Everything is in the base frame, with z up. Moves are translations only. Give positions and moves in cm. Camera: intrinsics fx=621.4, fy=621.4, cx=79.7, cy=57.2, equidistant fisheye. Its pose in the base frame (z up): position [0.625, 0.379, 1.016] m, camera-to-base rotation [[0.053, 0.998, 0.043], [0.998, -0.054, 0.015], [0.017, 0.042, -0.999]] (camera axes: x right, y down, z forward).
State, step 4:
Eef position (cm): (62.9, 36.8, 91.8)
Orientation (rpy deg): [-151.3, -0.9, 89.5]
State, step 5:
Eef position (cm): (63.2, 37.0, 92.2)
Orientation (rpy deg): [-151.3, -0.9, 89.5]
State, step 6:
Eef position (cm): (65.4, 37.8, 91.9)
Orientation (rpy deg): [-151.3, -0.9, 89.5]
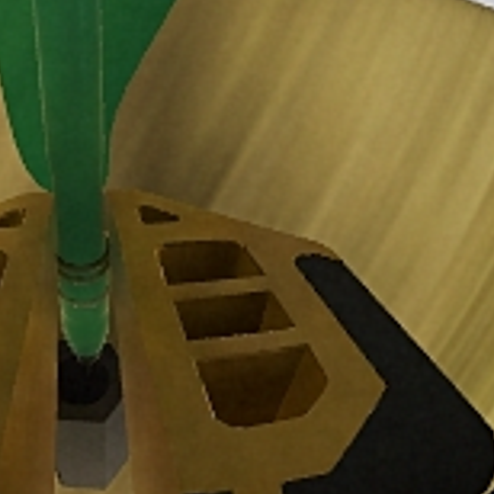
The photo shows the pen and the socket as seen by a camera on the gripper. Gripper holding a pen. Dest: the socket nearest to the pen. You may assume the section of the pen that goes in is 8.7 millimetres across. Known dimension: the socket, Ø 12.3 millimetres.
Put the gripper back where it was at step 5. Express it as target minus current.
(-2.2, -0.8, 0.3)
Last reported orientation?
[-151.3, -0.9, 89.5]
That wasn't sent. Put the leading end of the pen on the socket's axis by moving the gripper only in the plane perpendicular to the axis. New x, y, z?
(65.6, 37.6, 92.2)
